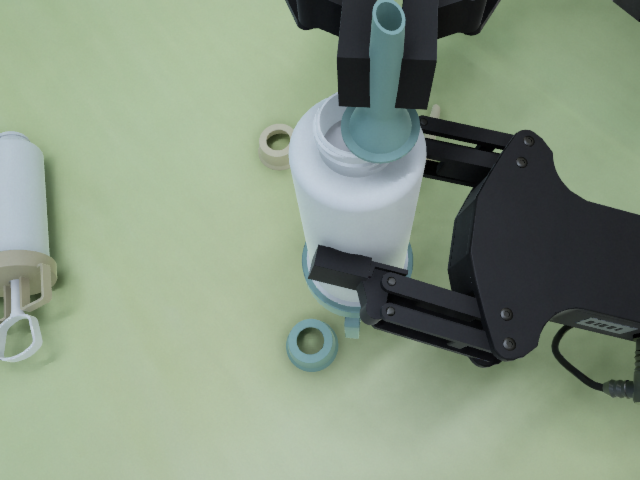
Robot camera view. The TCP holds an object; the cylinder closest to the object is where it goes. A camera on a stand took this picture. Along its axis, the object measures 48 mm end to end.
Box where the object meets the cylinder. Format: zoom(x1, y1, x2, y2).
zoom(240, 0, 530, 290)
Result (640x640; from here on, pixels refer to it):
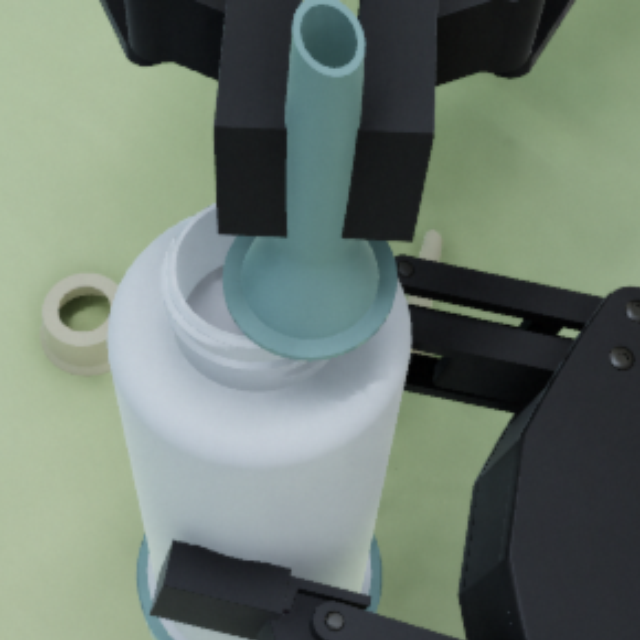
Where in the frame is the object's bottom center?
[309, 281]
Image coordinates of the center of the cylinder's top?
[258, 264]
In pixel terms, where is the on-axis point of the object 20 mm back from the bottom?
[316, 195]
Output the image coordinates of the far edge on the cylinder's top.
[260, 187]
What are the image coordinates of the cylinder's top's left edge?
[165, 264]
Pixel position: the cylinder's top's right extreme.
[351, 264]
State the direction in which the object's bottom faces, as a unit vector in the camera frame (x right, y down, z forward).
[0.06, 0.29, 0.96]
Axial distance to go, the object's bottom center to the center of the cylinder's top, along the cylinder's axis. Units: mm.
1.6 mm
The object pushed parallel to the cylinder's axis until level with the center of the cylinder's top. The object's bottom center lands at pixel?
[308, 288]
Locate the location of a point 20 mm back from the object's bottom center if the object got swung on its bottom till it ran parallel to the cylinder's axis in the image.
[314, 180]
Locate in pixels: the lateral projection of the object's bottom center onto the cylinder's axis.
[257, 257]
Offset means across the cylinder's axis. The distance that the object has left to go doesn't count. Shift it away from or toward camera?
Away
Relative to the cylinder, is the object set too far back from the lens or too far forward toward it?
Too far forward toward the lens, 3.5 mm.
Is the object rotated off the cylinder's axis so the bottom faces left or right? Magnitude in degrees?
1 deg left
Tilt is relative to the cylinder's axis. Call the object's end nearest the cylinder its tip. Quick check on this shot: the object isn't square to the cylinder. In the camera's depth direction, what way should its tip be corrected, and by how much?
Toward the camera, 5°
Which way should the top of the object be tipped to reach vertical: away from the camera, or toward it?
away
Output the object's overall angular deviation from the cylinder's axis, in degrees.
5
